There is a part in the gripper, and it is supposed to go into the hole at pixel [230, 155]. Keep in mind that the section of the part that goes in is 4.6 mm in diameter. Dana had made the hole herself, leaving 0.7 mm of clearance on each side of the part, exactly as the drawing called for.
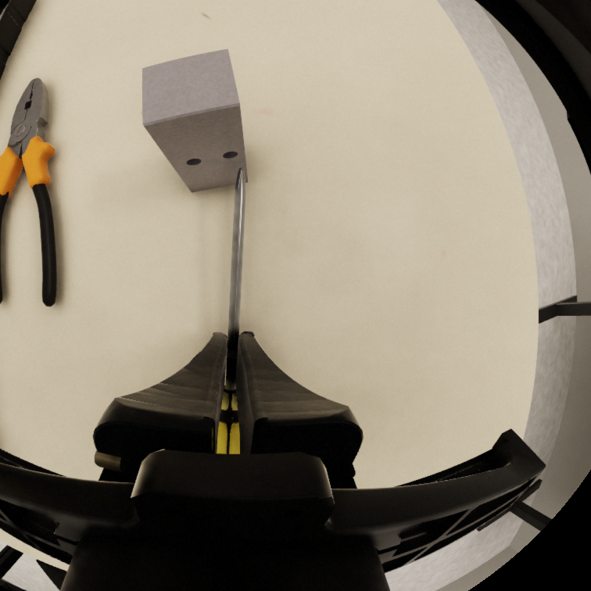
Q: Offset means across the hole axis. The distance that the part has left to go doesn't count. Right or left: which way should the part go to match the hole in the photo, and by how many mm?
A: Left, 3 mm
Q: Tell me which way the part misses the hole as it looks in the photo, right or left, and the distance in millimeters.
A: Right, 3 millimeters
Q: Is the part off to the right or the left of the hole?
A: It's off to the right.
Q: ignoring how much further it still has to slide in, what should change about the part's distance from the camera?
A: make it closer
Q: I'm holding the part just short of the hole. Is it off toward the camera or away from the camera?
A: It's off away from the camera.
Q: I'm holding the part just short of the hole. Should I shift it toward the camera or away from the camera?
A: I should shift it toward the camera.
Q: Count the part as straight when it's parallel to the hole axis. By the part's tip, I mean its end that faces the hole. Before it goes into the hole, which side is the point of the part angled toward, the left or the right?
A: It's angled toward the right.
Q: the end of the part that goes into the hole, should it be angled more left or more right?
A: left
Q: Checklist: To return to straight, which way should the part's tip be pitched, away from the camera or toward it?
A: The tip should be pitched 5° away from the camera.
